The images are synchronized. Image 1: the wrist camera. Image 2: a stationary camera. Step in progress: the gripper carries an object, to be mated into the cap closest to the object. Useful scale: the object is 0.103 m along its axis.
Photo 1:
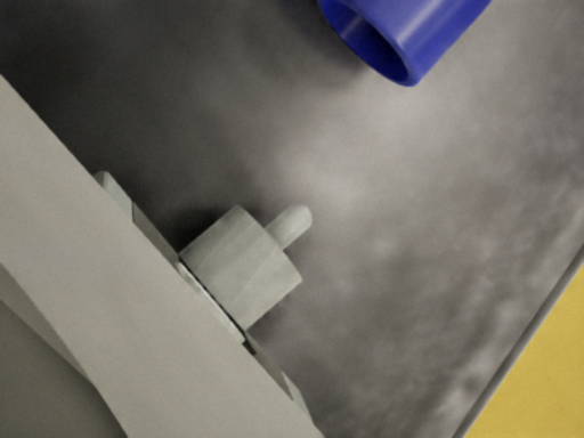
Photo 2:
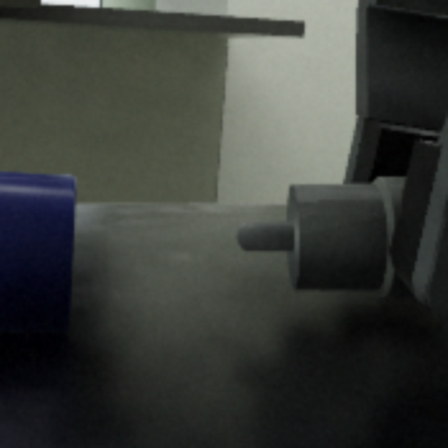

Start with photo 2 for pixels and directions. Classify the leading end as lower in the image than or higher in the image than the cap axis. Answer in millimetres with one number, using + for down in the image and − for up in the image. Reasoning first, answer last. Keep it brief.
Leading end at (236, 236), cap at (73, 253)
Gap along the axis ≈ 21.5 mm
Pushed straight in, it lands at (73, 229)
Its miss has a component of 23.4 px up in the image
Scale that way ≈ 8.2 px/mm
Offset = 23.4 / 8.2 = 2.9 mm
So: -2.9
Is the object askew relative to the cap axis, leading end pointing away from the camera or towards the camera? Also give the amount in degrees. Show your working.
Leading end at (236, 236)
10 mm back along its center line: (313, 236)
If it were straight, that would be at (309, 239)
The difference has a component of 5.1 px towards the camera
At about 2.62 px/mm, that's 5.1 / 2.62 = 1.9 mm
Its tail end leans asin(1.9 / 10) = 11° that way, so its leading end points away from the camera
So: Away, 11 degrees
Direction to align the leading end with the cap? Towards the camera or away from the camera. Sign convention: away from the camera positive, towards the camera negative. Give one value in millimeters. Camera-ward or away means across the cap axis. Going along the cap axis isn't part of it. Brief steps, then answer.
Photo 2: leading end at (236, 236), cap at (73, 253)
Photo 1: leading end at (308, 209), cap at (365, 41)
Let g be the gap along the axis, d the offset away from photo 2's camera, and s the offset downward in photo 2
s ≈ -2.9 mm
In photo 2 it looks 21.5 mm out along the axis: 1.0 g = 21.5
In photo 1 it looks 9.8 mm across the axis (right is positive): 0.82 d - 0.58 s = 9.8
Solving: g = 21.5 mm, d = 9.9 mm
So: -9.9
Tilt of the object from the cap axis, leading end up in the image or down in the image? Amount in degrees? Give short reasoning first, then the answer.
Leading end at (236, 236)
10 mm back along its center line: (313, 236)
If it were straight, that would be at (309, 239)
The difference has a component of 2.6 px up in the image
At about 7.57 px/mm, that's 2.6 / 7.57 = 0.3 mm
Its tail end leans asin(0.3 / 10) = 2° that way, so its leading end points down in the image
So: Down, 2 degrees
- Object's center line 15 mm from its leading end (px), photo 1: (226, 279)
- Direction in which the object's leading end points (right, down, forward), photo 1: [0.75, -0.64, 0.15]
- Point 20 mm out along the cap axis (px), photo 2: (243, 259)
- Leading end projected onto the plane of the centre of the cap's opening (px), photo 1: (411, 95)
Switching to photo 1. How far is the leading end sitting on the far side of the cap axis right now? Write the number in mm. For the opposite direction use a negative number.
4.0
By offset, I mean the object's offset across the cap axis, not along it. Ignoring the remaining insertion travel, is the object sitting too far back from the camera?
Yes.
